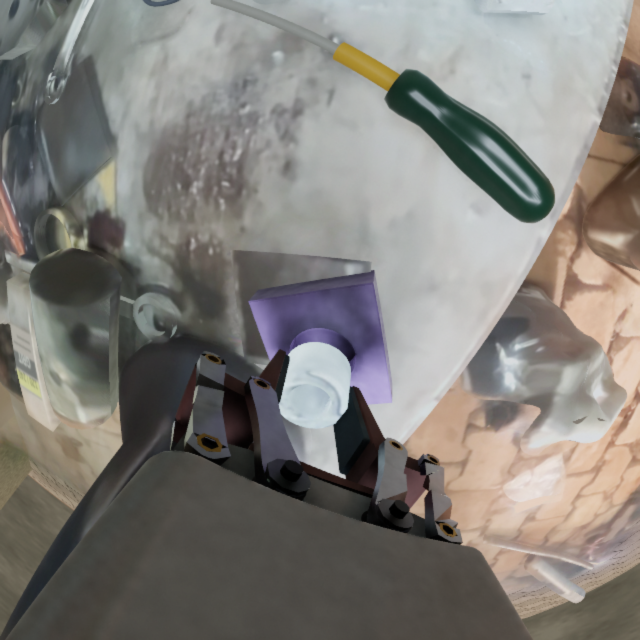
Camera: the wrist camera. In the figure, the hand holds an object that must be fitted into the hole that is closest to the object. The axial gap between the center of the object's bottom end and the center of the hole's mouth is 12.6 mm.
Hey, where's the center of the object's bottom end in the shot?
(317, 370)
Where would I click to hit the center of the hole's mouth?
(322, 357)
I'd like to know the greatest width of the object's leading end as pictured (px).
66
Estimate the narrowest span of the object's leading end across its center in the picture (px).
53
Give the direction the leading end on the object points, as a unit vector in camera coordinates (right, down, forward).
[0.14, -0.45, 0.88]
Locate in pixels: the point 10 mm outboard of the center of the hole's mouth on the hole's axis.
(319, 367)
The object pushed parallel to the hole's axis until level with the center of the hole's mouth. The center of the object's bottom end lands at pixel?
(321, 357)
